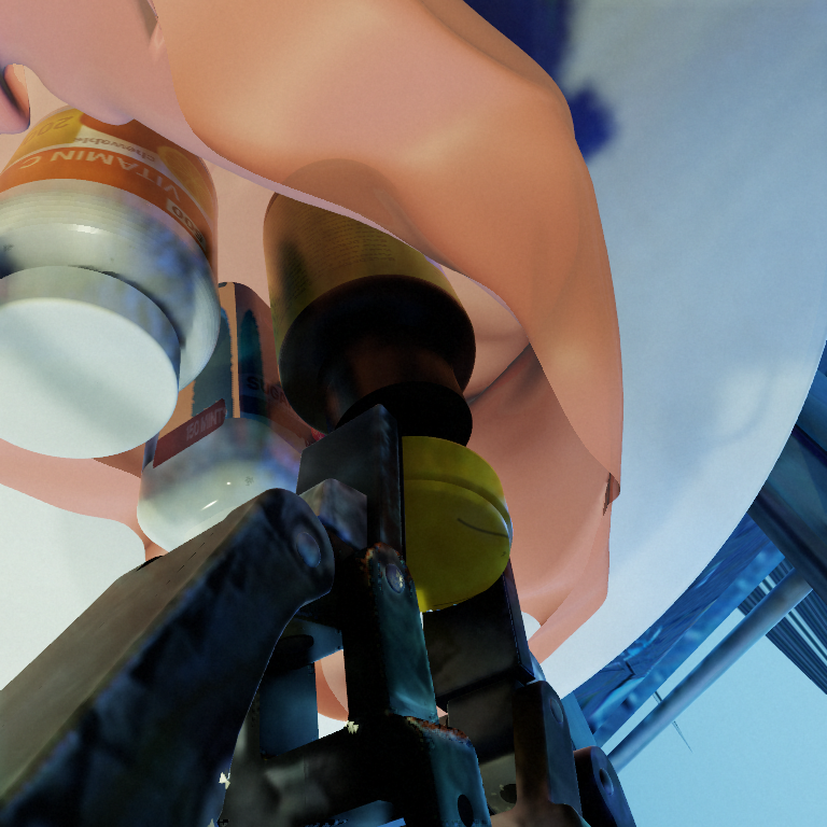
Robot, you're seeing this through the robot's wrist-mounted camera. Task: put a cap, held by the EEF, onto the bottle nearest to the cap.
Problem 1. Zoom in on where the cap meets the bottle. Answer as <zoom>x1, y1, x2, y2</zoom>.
<zoom>290, 340, 570, 620</zoom>
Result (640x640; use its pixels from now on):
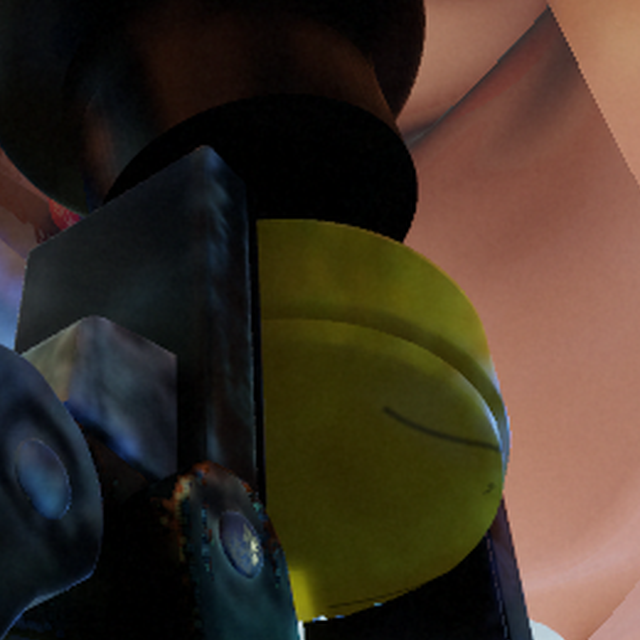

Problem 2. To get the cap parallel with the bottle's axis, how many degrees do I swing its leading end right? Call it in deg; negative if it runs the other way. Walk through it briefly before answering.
Leading end at (282, 376)
10 mm back along its center line: (285, 456)
If it were straight, that would be at (307, 459)
The difference has a component of 20.4 px left
At about 10.94 px/mm, that's 20.4 / 10.94 = 1.9 mm
Its tail end leans asin(1.9 / 10) = 11° that way, so its leading end points right
Final answer: -11

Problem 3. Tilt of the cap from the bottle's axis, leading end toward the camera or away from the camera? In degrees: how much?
6 degrees away

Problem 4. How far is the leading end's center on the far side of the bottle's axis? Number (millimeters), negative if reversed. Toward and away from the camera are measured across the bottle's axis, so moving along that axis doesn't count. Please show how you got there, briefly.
Leading end at (282, 376), bottle at (260, 223)
Gap along the axis ≈ 9.1 mm
Pushed straight on, it lands at (262, 308)
Its miss has a component of 81.7 px away from the camera
Scale that way ≈ 6.9 px/mm
Offset = 81.7 / 6.9 = 11.8 mm
Final answer: 11.8
